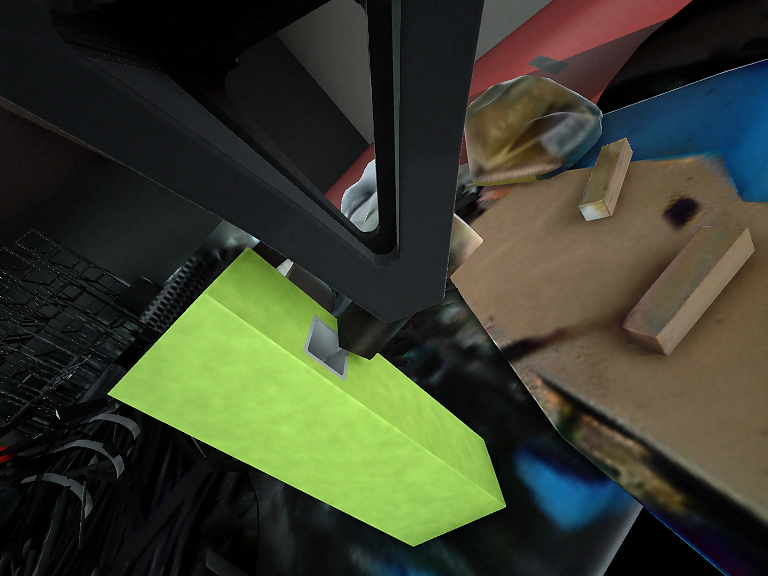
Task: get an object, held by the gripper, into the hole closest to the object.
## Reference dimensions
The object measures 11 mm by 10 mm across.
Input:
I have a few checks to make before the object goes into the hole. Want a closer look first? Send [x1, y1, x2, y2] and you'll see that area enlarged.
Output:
[280, 280, 400, 400]
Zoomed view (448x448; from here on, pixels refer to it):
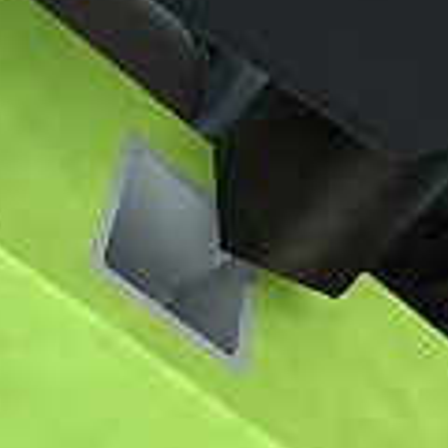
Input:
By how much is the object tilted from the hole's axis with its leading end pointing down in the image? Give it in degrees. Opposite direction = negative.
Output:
10
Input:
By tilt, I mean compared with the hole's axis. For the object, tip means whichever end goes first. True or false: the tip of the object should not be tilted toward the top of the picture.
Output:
False
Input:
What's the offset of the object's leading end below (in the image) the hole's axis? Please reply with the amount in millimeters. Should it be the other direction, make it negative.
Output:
2.3
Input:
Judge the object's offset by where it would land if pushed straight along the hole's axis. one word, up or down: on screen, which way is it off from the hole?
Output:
down
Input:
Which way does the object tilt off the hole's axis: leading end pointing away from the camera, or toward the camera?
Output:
away
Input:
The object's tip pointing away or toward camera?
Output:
away
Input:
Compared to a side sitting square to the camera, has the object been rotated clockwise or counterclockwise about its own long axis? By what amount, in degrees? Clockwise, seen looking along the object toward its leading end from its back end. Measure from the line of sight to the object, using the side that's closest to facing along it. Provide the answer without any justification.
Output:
31 degrees counterclockwise
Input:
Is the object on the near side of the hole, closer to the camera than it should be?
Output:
No
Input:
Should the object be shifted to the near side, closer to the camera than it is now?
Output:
Yes
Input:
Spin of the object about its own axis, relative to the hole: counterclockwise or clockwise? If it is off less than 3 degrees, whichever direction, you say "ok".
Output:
counterclockwise
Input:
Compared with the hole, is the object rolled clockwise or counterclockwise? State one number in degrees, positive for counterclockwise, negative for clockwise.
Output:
9
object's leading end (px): (271, 223)
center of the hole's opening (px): (183, 248)
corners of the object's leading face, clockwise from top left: (208, 146), (319, 197), (338, 305), (215, 254)
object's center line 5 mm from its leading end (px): (313, 176)
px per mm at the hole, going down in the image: 14.9
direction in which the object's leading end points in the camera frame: [-0.61, 0.71, 0.35]
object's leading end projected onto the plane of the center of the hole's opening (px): (236, 250)
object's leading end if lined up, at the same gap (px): (219, 220)
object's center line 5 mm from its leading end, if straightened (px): (323, 184)
